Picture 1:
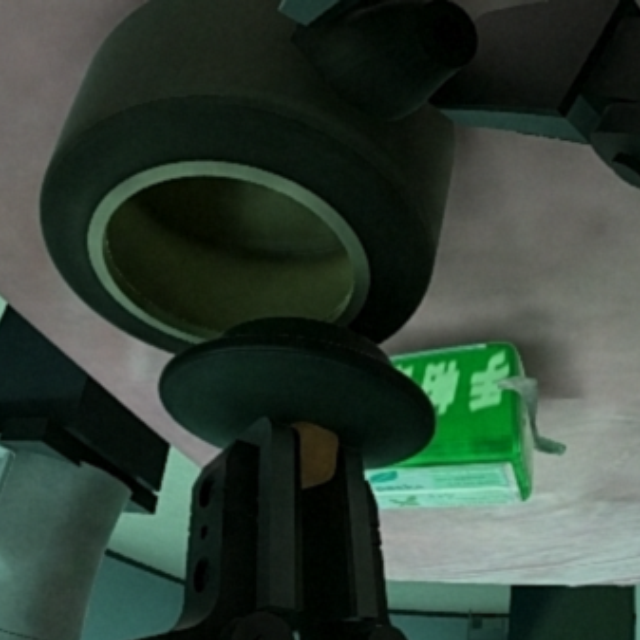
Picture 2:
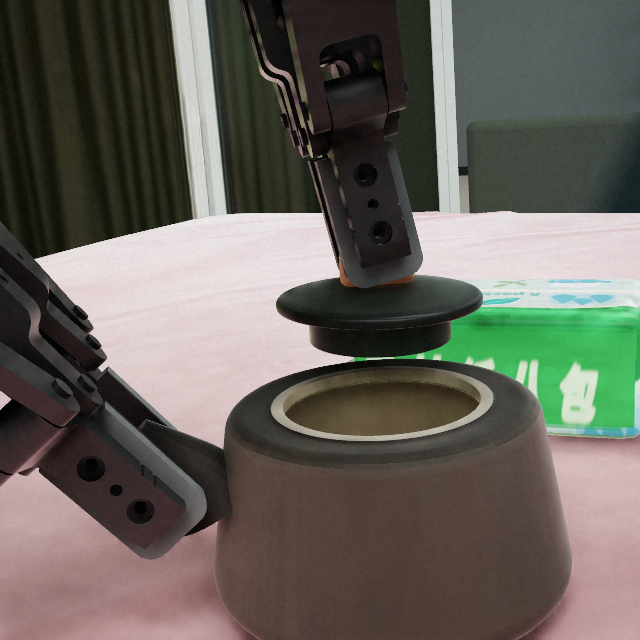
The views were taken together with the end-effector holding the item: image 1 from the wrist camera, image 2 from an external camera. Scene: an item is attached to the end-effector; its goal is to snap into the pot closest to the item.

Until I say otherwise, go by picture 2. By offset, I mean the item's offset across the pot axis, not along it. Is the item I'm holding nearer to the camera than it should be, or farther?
It's farther than it should be.
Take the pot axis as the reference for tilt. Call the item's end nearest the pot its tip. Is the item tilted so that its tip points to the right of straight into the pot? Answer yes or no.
no
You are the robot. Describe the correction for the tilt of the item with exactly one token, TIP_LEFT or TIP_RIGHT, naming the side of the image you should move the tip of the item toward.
TIP_RIGHT
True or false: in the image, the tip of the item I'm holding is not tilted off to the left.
False
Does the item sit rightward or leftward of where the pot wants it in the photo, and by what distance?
Rightward, 0.9 mm
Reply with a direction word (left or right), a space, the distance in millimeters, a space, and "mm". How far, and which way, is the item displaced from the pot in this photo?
right 0.9 mm
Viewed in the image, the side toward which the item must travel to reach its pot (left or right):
Left
